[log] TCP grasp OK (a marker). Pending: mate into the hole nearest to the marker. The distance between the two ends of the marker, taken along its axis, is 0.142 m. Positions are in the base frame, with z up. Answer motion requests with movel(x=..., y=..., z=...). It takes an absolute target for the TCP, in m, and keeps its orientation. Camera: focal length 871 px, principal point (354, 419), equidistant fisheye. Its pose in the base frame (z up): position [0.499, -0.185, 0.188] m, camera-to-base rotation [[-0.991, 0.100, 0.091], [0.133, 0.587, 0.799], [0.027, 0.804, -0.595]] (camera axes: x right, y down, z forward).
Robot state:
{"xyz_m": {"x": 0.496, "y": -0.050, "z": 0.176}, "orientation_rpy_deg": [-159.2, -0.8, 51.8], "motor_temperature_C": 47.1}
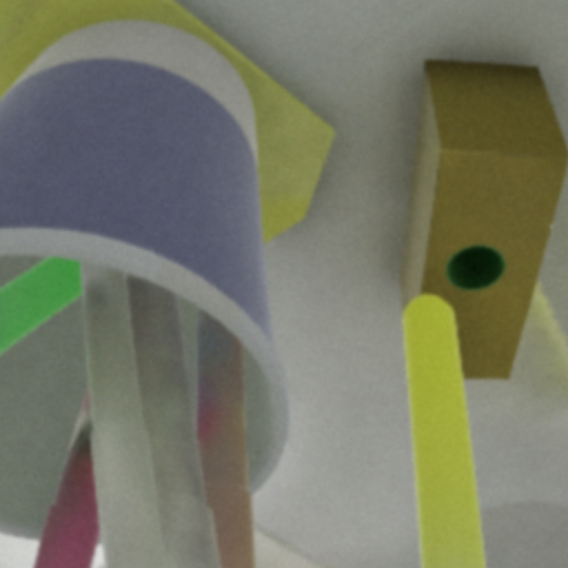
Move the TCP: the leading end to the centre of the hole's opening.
movel(x=0.483, y=-0.039, z=0.155)
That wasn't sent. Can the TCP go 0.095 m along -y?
movel(x=0.496, y=-0.145, z=0.176)
